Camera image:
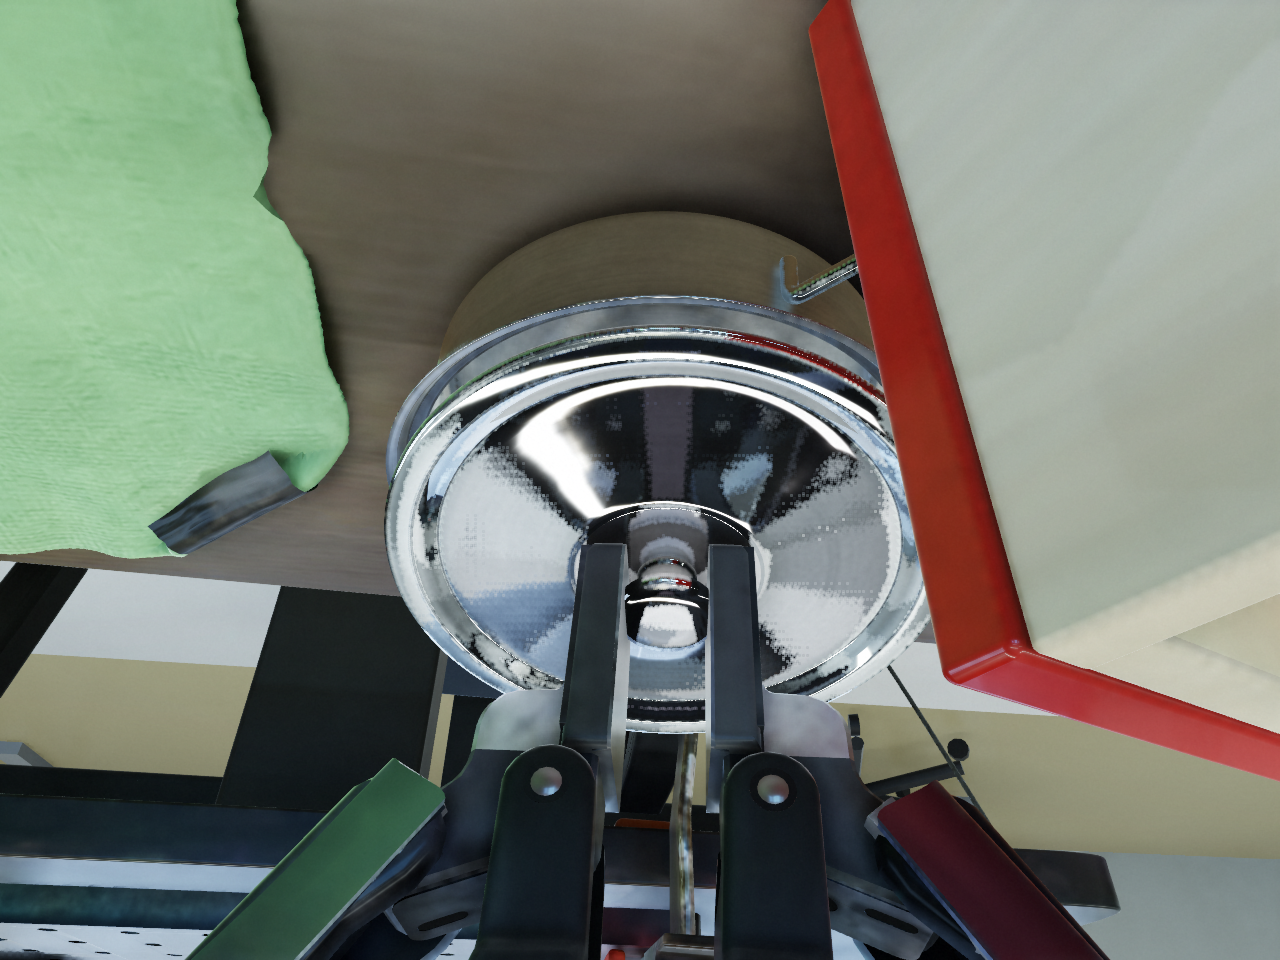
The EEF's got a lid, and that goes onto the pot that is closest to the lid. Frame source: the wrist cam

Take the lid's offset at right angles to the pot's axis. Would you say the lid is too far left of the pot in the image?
No
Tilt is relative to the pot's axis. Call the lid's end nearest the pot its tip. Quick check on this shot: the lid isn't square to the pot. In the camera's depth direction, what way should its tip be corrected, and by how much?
Toward the camera, 13°
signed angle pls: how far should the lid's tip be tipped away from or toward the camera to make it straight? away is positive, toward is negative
-13°
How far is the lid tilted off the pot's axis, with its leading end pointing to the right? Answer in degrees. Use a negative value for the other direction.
1
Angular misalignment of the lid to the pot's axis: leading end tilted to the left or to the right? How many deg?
Right, 1°
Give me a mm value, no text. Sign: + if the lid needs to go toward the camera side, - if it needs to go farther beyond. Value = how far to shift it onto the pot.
1.8
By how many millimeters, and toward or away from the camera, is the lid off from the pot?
1.8 mm away from the camera.
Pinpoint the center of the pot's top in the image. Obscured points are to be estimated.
(661, 503)
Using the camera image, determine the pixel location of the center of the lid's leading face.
(667, 564)
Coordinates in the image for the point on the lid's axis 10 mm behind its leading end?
(666, 607)
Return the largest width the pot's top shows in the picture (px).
552 px
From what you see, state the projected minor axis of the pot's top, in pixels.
328 px
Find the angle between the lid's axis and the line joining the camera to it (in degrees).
46°
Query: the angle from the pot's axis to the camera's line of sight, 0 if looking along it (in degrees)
55°
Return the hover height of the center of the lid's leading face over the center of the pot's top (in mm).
12.0 mm
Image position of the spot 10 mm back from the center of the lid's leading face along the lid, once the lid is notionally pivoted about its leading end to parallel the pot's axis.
(667, 615)
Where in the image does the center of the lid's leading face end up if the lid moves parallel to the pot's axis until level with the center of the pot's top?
(666, 508)
